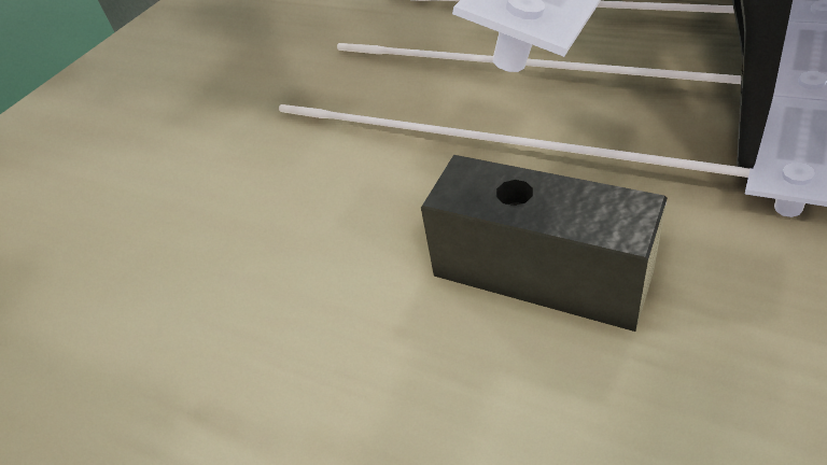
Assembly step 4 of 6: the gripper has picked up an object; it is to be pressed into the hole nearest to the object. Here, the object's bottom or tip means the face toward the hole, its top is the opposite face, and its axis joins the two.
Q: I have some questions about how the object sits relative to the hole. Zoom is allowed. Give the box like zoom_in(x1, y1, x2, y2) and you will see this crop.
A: zoom_in(370, 0, 690, 320)
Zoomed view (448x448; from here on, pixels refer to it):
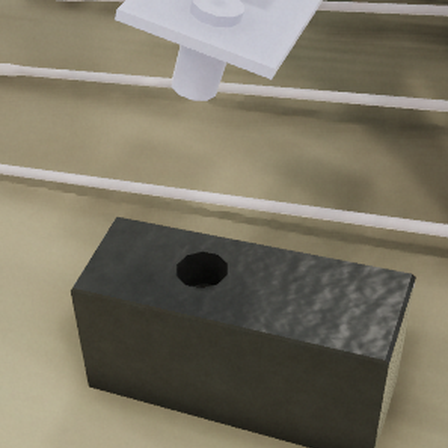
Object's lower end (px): [193, 87]
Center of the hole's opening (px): [201, 269]
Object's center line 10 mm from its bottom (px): [214, 17]
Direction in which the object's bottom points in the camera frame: [-0.14, 0.67, 0.73]
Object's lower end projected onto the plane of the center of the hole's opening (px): [202, 271]
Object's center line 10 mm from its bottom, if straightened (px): [190, 16]
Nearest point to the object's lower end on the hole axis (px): [193, 85]

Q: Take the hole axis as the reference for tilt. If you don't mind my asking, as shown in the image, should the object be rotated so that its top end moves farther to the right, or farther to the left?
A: Its top end should move 17° farther to the left.

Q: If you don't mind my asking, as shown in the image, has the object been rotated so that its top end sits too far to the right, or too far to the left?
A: Its top end sits 17° too far to the right.
